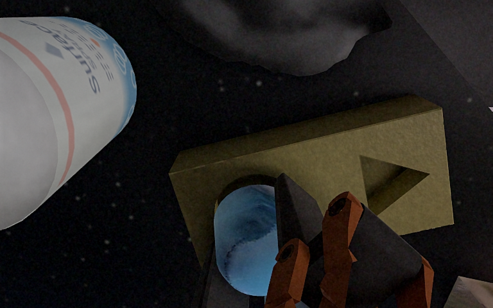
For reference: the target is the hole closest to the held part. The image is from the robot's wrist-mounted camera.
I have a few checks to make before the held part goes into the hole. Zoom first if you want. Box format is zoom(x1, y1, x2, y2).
zoom(200, 110, 380, 290)
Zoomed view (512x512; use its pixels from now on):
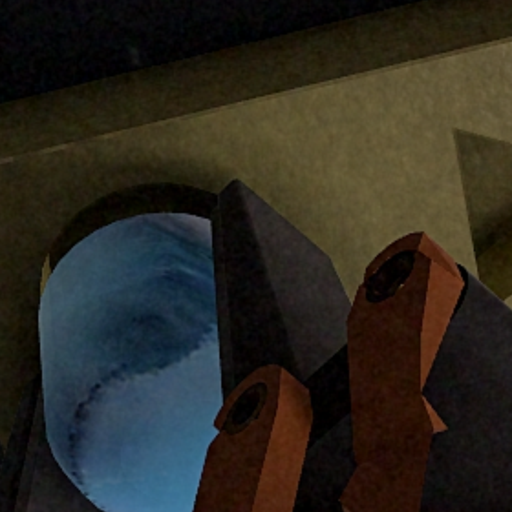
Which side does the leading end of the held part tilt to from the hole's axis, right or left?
Left
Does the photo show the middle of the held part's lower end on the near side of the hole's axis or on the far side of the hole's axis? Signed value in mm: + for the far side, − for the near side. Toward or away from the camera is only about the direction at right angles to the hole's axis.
0
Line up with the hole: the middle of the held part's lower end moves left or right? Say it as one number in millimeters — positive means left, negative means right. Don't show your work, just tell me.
-1
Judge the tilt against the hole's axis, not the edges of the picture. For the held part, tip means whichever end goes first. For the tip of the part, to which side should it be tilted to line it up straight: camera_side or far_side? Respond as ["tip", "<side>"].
["tip", "far_side"]
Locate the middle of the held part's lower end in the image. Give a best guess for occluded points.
[157, 315]
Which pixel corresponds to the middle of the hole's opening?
[160, 293]
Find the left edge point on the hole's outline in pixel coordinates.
[40, 296]
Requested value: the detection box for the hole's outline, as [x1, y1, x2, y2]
[41, 183, 280, 397]
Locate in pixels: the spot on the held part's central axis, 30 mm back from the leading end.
[183, 440]
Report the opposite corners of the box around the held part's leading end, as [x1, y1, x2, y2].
[39, 213, 274, 408]
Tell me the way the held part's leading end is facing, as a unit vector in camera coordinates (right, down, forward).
[-0.10, -0.44, 0.89]
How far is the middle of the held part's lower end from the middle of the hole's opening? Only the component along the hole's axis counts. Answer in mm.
8 mm
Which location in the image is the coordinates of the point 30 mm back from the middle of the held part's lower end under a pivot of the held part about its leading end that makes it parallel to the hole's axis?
[160, 419]
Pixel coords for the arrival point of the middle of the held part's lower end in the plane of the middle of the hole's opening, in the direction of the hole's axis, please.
[157, 293]
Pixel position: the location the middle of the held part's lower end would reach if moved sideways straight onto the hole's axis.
[161, 315]
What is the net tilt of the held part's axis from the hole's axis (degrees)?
9°
